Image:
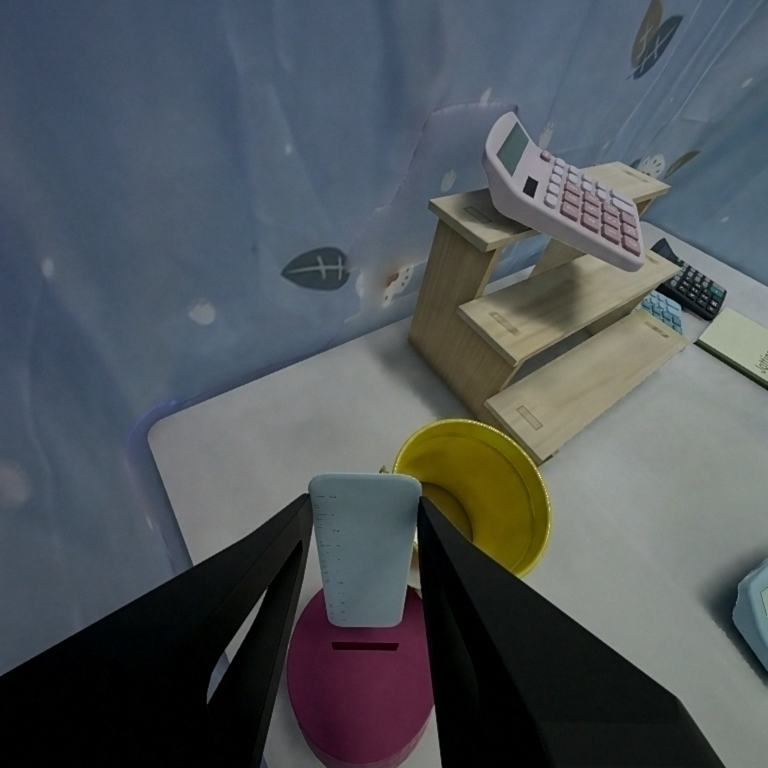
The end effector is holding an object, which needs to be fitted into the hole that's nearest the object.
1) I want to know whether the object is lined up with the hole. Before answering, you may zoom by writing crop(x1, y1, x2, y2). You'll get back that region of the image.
crop(210, 470, 500, 760)
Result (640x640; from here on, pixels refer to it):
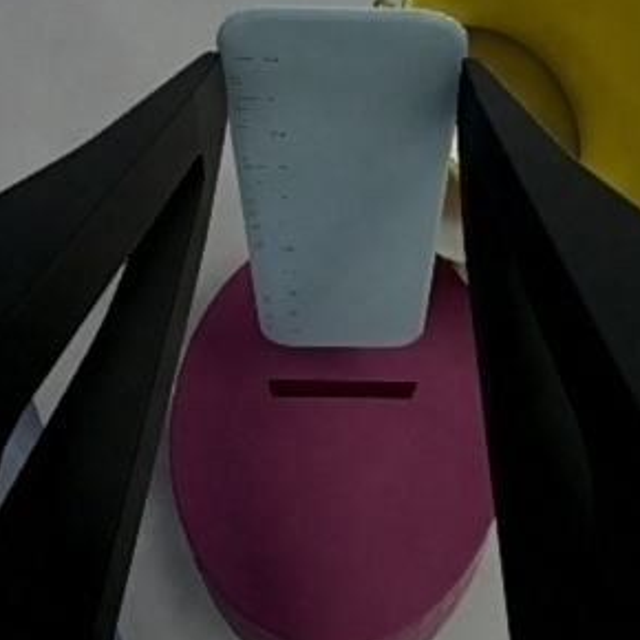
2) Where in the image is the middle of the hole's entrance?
(341, 389)
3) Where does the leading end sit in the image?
(341, 344)
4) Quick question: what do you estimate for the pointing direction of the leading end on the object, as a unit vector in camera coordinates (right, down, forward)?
[-0.03, 0.83, 0.56]
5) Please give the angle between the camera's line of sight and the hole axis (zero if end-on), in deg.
20°
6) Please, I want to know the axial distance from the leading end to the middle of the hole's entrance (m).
0.0331 m
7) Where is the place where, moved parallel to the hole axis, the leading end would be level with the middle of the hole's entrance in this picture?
(343, 403)
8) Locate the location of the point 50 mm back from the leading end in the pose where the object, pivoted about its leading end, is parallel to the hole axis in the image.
(338, 230)
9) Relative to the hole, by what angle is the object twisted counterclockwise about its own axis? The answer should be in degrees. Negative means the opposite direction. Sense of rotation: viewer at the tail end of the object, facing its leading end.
1
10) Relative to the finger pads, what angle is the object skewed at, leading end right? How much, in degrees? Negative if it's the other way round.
0
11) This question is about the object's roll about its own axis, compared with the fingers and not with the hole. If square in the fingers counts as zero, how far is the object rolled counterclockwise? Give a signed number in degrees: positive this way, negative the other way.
1
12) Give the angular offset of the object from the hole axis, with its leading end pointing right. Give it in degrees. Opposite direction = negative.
-1
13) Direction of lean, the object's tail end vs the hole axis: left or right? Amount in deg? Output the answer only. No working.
right, 1°
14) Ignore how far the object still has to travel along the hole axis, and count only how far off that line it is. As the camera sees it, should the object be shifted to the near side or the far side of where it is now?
the far side
